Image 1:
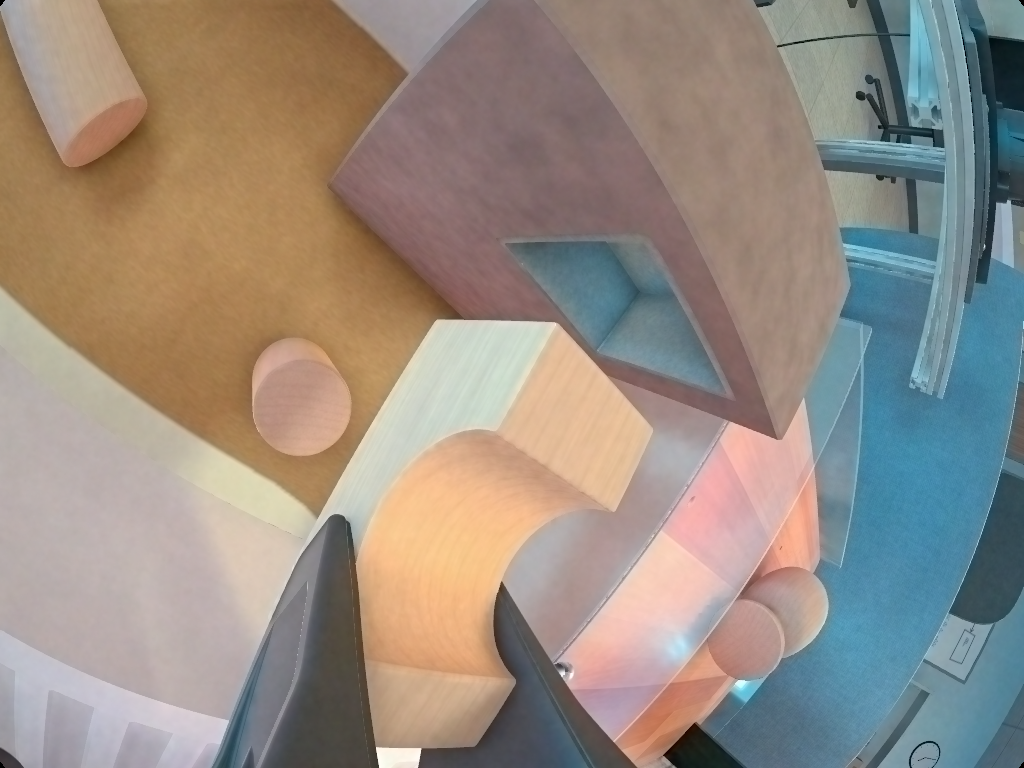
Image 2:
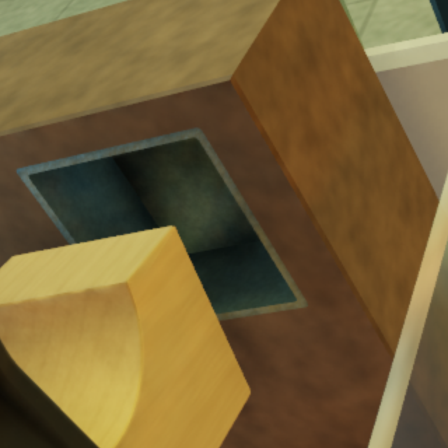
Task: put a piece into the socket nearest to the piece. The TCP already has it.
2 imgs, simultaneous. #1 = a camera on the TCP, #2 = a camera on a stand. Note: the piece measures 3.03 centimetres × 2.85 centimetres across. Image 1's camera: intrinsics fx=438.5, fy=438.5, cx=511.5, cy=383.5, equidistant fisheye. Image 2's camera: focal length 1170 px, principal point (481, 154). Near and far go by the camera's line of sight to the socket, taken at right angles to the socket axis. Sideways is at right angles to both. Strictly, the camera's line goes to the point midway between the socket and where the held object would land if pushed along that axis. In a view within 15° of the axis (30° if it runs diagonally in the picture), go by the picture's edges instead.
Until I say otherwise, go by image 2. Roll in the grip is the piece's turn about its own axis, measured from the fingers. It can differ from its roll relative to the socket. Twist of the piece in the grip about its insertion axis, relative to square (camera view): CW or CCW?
CW
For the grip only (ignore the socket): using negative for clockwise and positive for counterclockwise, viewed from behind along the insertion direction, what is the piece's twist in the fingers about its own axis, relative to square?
-5°
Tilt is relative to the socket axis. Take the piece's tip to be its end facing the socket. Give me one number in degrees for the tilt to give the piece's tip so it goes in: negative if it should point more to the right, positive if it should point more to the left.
+6°
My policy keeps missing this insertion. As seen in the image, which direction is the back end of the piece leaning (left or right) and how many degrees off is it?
Left, 6 degrees
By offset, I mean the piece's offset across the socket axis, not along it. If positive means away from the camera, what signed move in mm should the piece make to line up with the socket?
-3.5 mm
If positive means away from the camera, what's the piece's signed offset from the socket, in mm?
+3.5 mm
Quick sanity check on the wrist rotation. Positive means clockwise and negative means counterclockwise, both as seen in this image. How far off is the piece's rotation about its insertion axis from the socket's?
2°
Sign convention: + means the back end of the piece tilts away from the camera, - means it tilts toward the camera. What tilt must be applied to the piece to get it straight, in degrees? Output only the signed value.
+9
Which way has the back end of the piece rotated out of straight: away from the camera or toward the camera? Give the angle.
Toward the camera, 9°
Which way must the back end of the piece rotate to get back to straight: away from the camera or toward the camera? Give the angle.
Away from the camera, 9°
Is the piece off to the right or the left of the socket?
It's off to the right.
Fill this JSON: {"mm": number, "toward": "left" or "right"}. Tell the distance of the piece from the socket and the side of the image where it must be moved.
{"mm": 2.5, "toward": "left"}
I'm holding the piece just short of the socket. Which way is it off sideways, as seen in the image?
Right.
